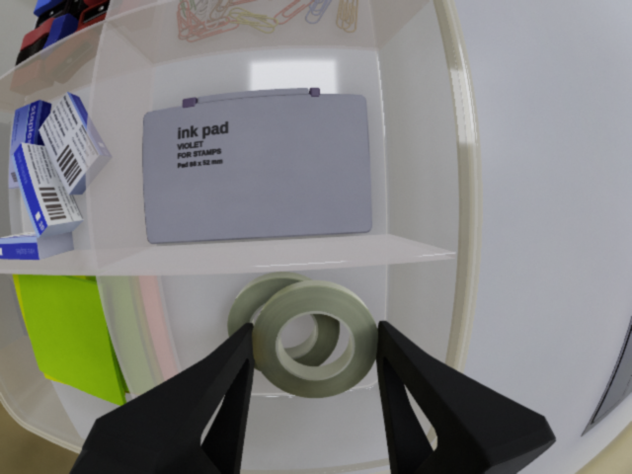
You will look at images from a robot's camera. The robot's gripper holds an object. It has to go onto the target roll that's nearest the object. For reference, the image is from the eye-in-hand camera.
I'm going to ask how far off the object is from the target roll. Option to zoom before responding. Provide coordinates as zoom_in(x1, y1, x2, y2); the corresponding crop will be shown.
zoom_in(210, 190, 470, 450)
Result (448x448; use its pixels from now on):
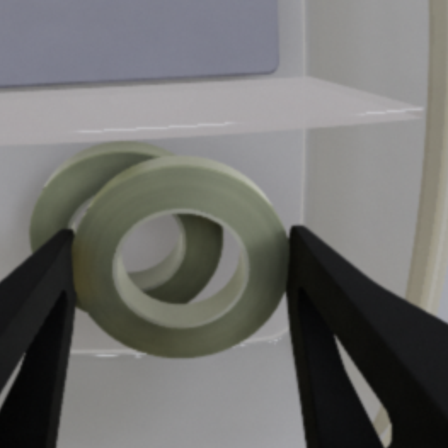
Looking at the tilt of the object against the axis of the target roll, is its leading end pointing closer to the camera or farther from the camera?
Farther
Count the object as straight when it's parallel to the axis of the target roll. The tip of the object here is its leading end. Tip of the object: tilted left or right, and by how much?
Right by 4°
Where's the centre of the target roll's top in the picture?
(125, 244)
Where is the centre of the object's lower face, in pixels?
(180, 254)
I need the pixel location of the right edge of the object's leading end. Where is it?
(282, 248)
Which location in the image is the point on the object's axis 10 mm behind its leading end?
(181, 271)
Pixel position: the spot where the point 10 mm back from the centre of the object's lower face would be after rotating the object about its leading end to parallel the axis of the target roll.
(183, 274)
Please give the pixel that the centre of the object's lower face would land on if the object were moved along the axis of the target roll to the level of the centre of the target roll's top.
(178, 242)
